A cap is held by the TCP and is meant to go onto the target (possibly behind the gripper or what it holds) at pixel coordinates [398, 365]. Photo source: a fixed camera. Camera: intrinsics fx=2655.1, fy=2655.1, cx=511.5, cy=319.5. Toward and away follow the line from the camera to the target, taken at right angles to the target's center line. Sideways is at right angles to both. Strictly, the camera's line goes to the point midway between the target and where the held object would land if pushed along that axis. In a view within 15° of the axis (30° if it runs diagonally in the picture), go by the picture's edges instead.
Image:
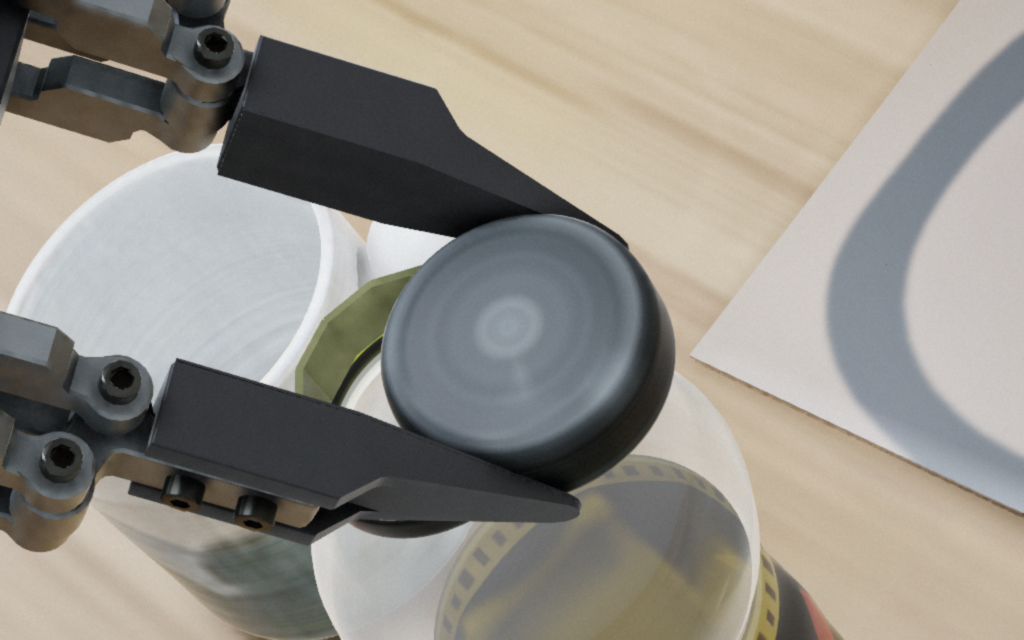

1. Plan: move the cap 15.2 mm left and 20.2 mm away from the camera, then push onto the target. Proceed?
No. Swing the cap's rear end 2 degrees left and 7 degrees away from the camera, pivoting on its leading end. Then make that move, and guide it straight on.
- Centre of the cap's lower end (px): [537, 372]
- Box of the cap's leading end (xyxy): [402, 248, 677, 502]
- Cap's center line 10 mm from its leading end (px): [516, 338]
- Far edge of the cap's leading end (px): [464, 281]
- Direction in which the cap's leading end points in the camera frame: [0.31, 0.48, 0.82]
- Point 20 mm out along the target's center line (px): [337, 292]
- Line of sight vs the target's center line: 42 degrees
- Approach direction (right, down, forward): [0.40, 0.53, 0.75]
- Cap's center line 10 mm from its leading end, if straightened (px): [509, 335]
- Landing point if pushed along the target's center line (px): [545, 382]
